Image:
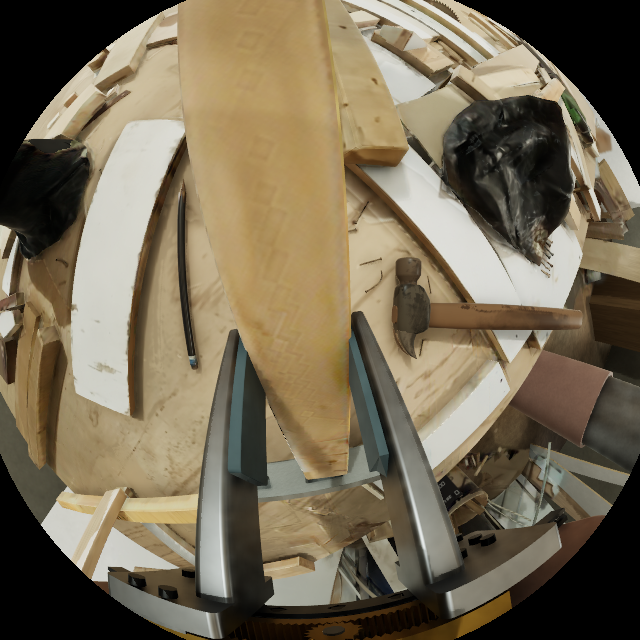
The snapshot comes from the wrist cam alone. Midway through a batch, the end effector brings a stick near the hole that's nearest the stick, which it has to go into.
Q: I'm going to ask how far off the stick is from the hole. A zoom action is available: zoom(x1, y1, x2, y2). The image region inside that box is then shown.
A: zoom(280, 400, 390, 510)
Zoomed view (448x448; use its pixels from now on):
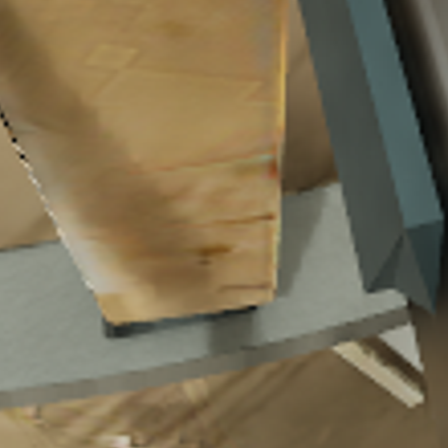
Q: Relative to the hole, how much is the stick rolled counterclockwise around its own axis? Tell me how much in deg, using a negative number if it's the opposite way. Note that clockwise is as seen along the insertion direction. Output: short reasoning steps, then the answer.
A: Across its leading end, its midline runs from [106, 298] to [271, 276]
Matched to the hole, that would run from [106, 304] to [270, 270]
So it's rolled about 4° clockwise
Final answer: -4
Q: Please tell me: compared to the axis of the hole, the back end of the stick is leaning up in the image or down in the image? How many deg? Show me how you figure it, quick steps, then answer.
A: Leading end at [188, 288]
50 mm back along its center line: [167, 203]
If it were straight, that would be at [170, 231]
The difference has a component of 27.6 px up in the image
At about 6.28 px/mm, that's 27.6 / 6.28 = 4.4 mm
Its back end leans asin(4.4 / 50) = 5° that way, so its leading end points down in the image
Final answer: up, 5°
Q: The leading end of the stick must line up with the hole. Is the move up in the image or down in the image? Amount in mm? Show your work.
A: Leading end at [188, 288], hole at [176, 300]
Gap along the axis ≈ 19.7 mm
Pushed straight in, it lands at [194, 304]
Its miss has a component of 4.5 px down in the image
Scale that way ≈ 4.41 px/mm
Offset = 4.5 / 4.41 = 1.0 mm
Final answer: up, 1.0 mm
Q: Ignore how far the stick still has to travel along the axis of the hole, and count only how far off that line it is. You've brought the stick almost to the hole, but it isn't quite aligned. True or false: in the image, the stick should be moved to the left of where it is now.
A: True
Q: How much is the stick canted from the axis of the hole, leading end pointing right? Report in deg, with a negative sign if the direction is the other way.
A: 0
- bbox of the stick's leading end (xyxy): [108, 252, 274, 324]
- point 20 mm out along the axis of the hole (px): [169, 284]
